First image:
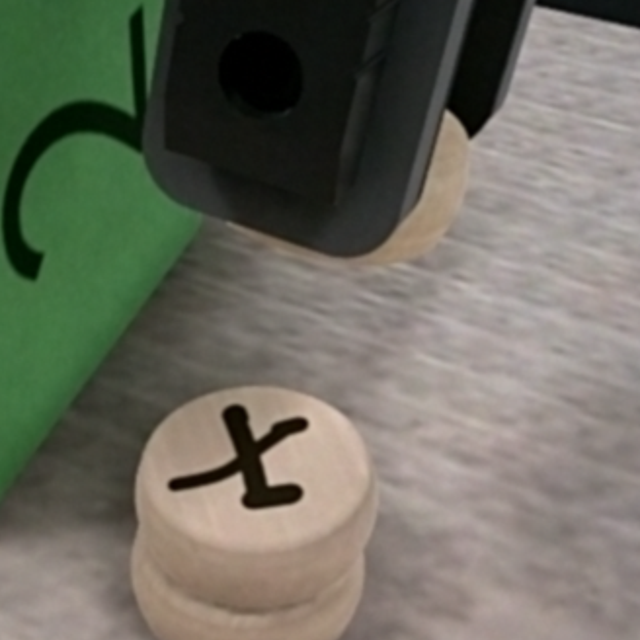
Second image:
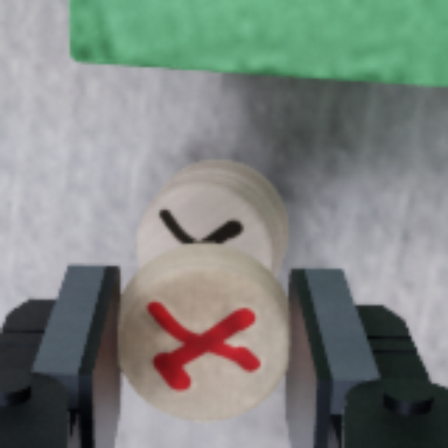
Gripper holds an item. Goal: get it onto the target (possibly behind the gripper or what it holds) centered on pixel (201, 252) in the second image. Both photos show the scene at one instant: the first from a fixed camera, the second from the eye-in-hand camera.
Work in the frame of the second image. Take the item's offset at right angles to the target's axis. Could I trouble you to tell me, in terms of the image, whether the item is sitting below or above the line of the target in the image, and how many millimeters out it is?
Below, 2.8 mm
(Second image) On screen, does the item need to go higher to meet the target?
Yes
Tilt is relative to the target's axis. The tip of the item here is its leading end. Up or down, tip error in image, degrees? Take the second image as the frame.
Up 9°
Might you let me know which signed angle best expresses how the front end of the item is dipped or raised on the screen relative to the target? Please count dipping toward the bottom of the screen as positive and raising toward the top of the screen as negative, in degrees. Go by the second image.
-9°
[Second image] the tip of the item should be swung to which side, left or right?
right
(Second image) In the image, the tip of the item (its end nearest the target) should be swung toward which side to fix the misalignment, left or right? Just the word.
right
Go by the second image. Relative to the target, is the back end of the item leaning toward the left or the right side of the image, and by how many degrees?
Toward the right side, 15 degrees
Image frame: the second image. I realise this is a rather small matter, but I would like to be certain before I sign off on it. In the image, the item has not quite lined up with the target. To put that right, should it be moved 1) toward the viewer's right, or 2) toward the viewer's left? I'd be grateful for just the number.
2
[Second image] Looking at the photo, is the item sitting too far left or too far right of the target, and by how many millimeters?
Too far right, 7.6 mm
